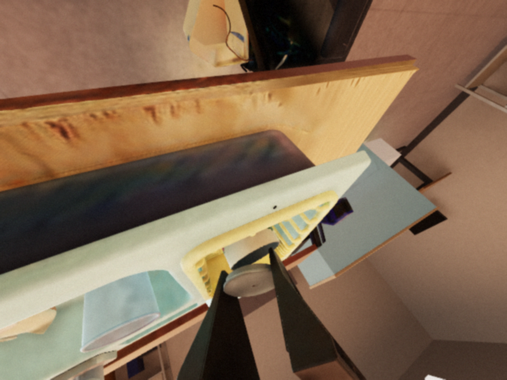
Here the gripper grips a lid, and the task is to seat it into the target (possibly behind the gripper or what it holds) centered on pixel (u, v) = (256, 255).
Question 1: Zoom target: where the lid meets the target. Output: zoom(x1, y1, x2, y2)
zoom(180, 220, 300, 340)
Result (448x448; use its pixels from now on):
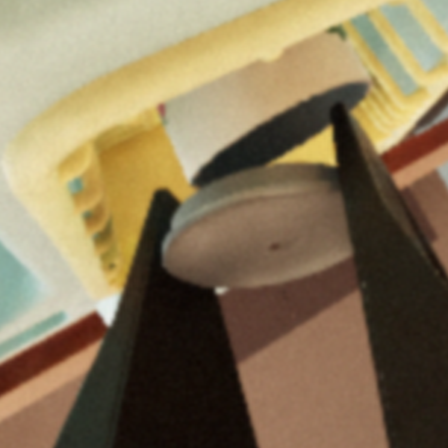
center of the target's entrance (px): (284, 133)
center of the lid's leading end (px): (268, 209)
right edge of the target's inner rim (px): (368, 85)
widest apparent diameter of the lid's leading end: 192 px
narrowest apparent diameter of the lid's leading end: 83 px
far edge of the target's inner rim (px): (289, 151)
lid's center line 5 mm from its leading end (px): (272, 233)
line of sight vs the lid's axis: 67°
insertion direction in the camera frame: [-0.46, -0.75, 0.47]
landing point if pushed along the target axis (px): (246, 163)
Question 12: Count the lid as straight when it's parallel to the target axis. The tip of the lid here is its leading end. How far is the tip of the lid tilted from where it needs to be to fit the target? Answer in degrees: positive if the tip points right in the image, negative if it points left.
+15°
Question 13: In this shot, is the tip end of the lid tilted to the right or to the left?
It's tilted to the right.
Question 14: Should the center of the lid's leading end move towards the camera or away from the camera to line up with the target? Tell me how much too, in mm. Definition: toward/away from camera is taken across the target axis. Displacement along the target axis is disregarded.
Can't tell exactly from this view: somewhere between 18.0 mm towards and 5.0 mm towards. A closer look or another angle would help.
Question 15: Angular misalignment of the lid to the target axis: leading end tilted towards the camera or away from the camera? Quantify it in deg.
17° away
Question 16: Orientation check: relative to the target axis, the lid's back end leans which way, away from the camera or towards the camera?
towards
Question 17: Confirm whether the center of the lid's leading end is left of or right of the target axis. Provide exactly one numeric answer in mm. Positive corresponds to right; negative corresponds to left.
-10.1
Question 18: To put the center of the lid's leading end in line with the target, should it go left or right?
right
